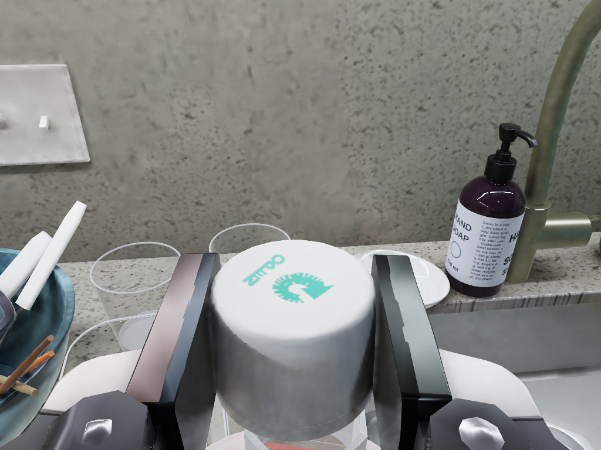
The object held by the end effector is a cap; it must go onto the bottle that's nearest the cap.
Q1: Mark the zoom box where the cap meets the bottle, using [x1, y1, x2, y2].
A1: [170, 200, 420, 450]
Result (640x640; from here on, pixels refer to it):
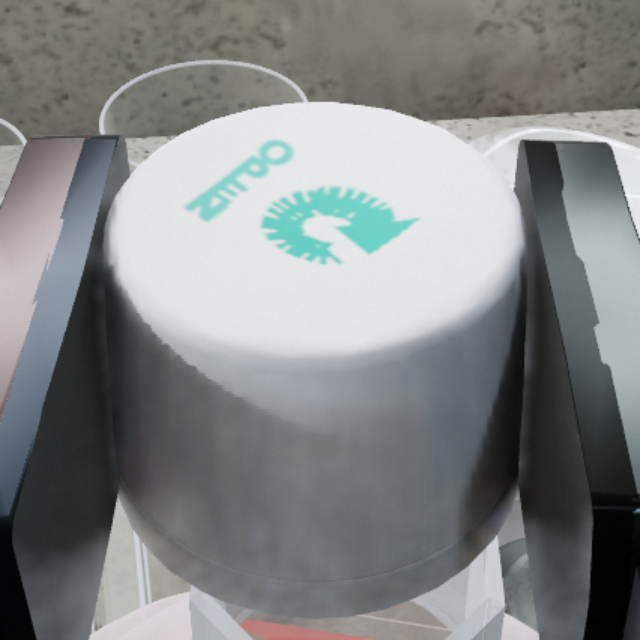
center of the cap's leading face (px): (318, 438)
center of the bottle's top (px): (347, 547)
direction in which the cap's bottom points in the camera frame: [0.00, 0.86, 0.52]
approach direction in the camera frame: [-0.01, 0.85, 0.52]
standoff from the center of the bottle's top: 10.9 mm
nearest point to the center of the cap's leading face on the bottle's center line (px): (349, 457)
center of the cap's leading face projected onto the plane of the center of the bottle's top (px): (318, 527)
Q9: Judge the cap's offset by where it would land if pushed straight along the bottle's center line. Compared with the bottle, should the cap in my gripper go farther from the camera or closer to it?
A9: It should go closer to the camera.
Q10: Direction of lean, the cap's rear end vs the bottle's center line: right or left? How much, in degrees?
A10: 1° left
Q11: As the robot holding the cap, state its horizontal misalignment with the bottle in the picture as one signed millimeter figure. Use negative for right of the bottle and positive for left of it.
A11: +2.5 mm
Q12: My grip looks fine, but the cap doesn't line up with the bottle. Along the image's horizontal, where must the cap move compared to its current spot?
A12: To the right of it.
